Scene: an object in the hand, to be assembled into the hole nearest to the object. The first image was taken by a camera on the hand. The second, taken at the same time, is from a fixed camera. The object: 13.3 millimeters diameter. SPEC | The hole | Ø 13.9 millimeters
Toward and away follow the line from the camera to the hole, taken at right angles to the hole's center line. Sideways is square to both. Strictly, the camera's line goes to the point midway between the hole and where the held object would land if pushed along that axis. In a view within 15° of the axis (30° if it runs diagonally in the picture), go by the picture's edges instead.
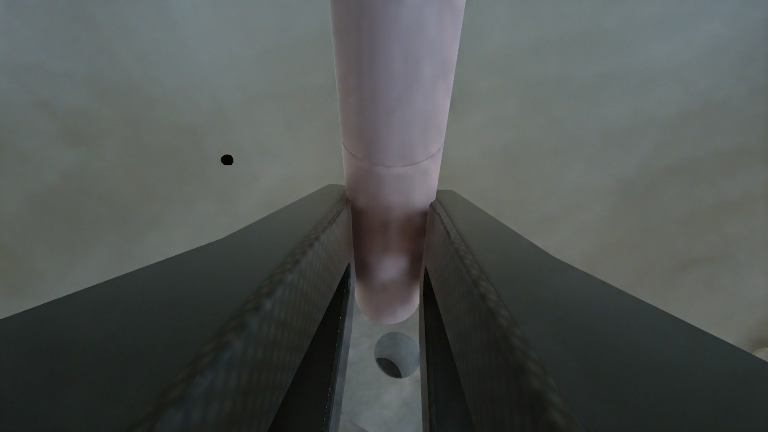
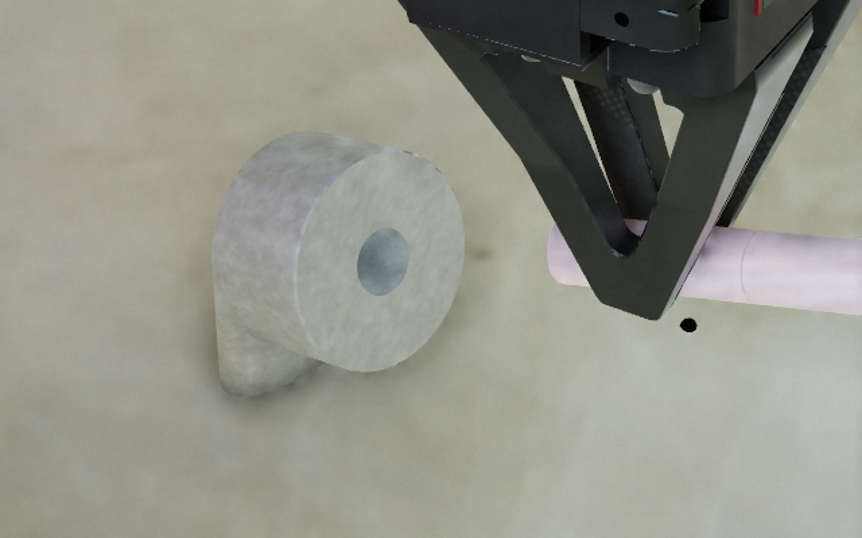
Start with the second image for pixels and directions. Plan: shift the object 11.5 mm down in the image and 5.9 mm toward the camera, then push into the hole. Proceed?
No. Swing the object's back end 7° down in the image and 9° toward the camera, pivoting on its leading end. Then make that move, and push it straight in.
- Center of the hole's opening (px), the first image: (397, 354)
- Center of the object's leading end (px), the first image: (387, 295)
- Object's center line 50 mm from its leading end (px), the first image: (394, 73)
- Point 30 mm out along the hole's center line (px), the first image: (427, 308)
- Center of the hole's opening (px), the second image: (383, 261)
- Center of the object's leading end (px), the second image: (564, 248)
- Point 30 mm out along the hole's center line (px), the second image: (486, 290)
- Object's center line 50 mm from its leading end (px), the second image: (800, 271)
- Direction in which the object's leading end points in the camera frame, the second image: [-0.80, -0.08, 0.59]
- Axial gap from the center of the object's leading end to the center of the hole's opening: 41.6 mm
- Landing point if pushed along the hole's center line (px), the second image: (418, 212)
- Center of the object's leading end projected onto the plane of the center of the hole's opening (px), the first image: (355, 364)
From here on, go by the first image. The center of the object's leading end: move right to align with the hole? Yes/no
Yes
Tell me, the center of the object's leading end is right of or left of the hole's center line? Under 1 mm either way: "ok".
Left
